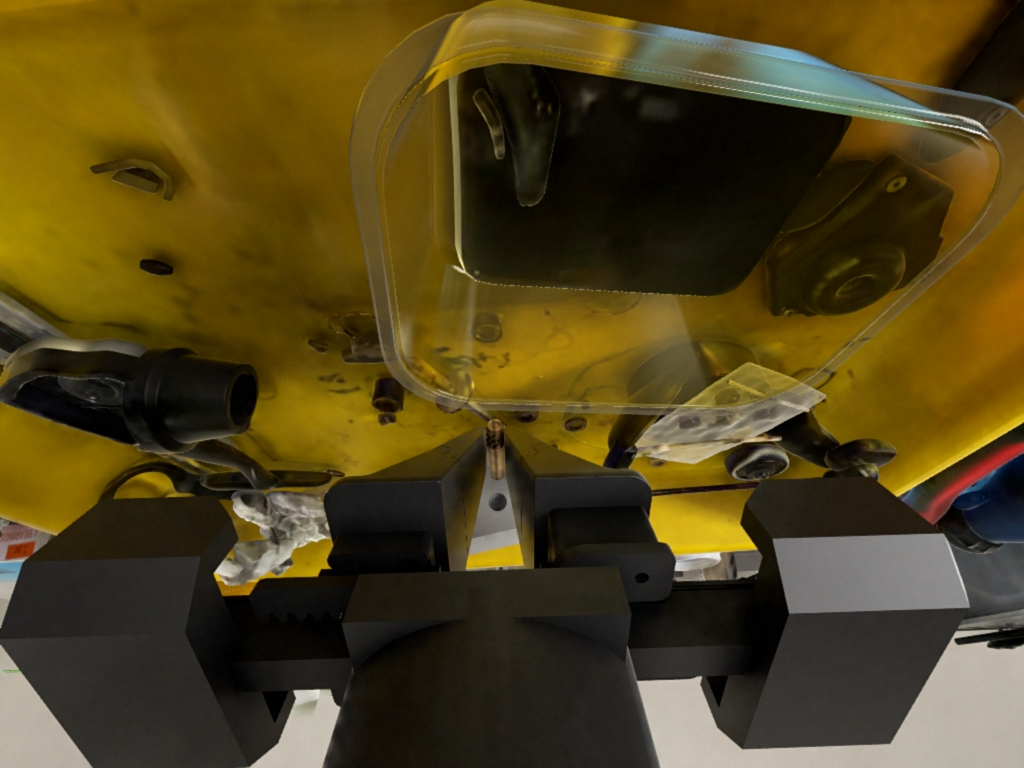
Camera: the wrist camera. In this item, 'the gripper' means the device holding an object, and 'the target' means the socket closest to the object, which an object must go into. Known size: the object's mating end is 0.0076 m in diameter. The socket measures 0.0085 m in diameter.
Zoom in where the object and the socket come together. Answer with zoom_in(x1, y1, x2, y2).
zoom_in(430, 410, 560, 540)
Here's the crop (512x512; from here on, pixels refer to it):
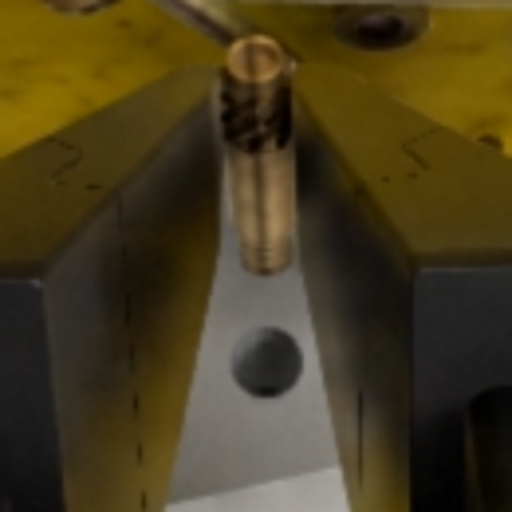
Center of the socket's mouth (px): (266,362)
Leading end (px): (266,251)
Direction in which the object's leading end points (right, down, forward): [0.01, 0.72, 0.69]
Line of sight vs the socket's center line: 20.7°
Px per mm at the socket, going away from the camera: 8.4
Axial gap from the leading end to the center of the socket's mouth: 1.29 cm
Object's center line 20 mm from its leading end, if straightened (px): (266,170)
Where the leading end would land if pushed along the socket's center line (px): (265,296)
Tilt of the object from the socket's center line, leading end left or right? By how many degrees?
2.2° right
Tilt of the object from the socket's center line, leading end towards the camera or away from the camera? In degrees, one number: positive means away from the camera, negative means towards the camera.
-10.6
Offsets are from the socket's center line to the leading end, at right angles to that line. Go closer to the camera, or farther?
Closer.
